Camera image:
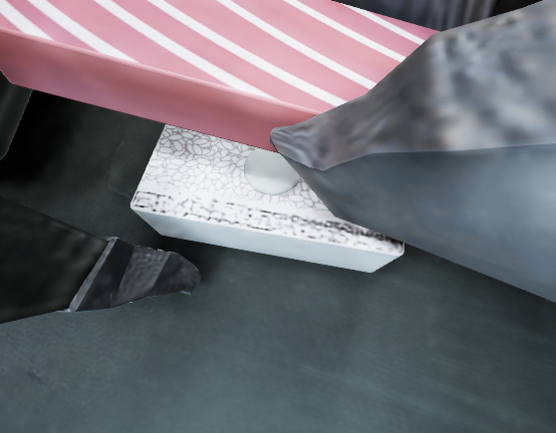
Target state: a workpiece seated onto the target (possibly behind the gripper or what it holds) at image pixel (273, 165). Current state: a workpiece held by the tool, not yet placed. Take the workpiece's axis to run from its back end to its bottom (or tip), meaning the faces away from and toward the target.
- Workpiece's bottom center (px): [273, 92]
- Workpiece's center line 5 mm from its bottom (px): [278, 66]
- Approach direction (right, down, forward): [0.01, 0.40, 0.92]
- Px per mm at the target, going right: 3.7
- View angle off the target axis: 34.3 degrees
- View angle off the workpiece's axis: 49.4 degrees
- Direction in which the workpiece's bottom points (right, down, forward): [-0.13, 0.40, 0.91]
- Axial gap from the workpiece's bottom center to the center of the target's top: 26.4 mm
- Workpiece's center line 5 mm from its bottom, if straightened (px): [273, 66]
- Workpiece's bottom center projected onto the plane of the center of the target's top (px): [272, 175]

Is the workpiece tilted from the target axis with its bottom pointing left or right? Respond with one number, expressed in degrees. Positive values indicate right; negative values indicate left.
-8.2

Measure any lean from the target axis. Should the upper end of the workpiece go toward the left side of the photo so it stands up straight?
Yes

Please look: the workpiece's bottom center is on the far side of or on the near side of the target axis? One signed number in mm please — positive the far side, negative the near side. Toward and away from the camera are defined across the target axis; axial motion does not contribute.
-3.0

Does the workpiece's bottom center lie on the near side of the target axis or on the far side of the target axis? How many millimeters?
Near side, 3.0 mm
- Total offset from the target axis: 3.0 mm
